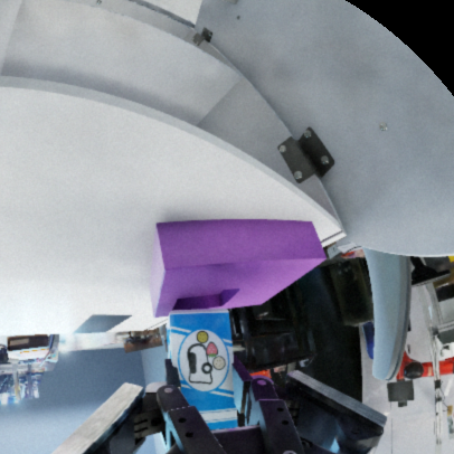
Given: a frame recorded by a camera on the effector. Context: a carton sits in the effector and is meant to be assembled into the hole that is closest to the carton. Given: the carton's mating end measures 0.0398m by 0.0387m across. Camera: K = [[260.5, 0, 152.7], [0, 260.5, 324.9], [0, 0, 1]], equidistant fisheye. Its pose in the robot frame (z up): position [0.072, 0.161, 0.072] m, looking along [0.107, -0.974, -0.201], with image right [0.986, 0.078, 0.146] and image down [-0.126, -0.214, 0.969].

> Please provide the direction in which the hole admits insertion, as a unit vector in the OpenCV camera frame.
[-0.15, -0.97, 0.20]
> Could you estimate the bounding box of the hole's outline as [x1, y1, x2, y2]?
[170, 287, 242, 313]
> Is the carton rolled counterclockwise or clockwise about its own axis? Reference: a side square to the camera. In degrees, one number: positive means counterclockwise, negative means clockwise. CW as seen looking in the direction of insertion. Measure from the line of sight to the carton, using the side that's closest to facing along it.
-10.7
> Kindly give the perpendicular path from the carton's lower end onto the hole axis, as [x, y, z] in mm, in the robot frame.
[7.5, 4.0, 0.0]
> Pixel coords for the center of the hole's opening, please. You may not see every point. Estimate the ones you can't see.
[204, 301]
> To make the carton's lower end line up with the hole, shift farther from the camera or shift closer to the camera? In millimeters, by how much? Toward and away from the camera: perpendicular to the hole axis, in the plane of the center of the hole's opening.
Can't tell exactly from this view: somewhere between 10.0 mm closer and 3.0 mm farther. A closer look or another angle would help.
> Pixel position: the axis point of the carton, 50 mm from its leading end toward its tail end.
[200, 388]
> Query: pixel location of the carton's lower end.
[194, 315]
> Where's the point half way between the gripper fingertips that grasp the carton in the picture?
[200, 368]
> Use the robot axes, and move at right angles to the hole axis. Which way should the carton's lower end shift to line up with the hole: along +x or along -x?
+x
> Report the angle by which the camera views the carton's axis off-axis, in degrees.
76.9°
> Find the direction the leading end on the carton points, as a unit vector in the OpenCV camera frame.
[-0.05, -0.98, 0.20]
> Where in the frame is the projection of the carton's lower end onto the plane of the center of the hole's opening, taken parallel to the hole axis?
[192, 304]
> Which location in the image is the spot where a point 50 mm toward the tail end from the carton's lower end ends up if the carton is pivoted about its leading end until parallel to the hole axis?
[207, 387]
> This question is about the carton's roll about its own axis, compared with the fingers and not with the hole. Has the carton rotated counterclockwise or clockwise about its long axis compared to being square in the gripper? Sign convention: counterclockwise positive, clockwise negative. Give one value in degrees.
-1.2
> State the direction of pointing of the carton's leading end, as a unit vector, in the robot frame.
[0.09, 0.01, -1.00]
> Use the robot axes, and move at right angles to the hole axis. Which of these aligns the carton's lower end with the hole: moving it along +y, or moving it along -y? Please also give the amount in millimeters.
+y, 4.0 mm
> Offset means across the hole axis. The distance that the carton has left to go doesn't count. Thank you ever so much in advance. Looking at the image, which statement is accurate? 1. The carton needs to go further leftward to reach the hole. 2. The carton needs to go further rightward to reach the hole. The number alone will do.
2
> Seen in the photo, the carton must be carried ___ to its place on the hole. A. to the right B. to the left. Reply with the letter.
A
